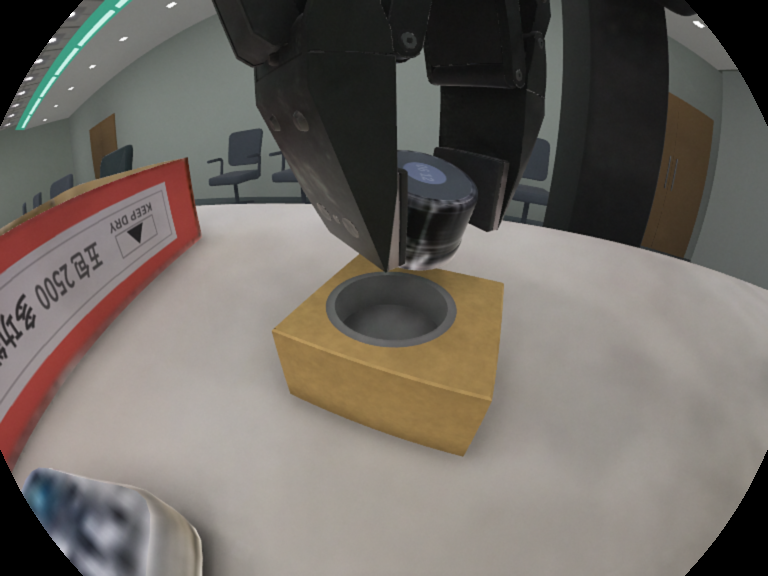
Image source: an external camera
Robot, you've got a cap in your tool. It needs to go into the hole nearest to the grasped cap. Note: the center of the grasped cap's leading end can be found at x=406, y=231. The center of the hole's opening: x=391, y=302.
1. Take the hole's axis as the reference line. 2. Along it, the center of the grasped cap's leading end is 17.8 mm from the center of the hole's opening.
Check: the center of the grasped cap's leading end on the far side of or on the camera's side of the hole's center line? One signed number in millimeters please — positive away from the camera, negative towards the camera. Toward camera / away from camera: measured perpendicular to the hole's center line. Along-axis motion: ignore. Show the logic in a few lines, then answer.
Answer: Bottom at x=406, y=231, hole at x=391, y=302
Gap along the axis ≈ 17.8 mm
Pushed straight in, it lands at x=403, y=283
Its miss has a component of 19.5 px away from the camera
Scale that way ≈ 1.72 px/mm
Offset = 19.5 / 1.72 = 11.3 mm
=> +11.3
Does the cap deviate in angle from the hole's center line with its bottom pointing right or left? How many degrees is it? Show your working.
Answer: Bottom at x=406, y=231
20 mm back along its center line: x=424, y=173
If it were straight, that would be at x=409, y=164
The difference has a component of 13.8 px right
At about 3.78 px/mm, that's 13.8 / 3.78 = 3.7 mm
Its upper end leans asin(3.7 / 20) = 11° that way, so its bottom points left
=> 11 degrees left
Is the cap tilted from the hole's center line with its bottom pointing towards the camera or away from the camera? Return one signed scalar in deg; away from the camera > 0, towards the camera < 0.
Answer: +18
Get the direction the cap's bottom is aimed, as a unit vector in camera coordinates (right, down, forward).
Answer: [-0.18, 0.63, 0.76]
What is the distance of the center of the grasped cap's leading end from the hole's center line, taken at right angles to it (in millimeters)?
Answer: 11.8
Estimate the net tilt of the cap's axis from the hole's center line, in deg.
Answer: 21
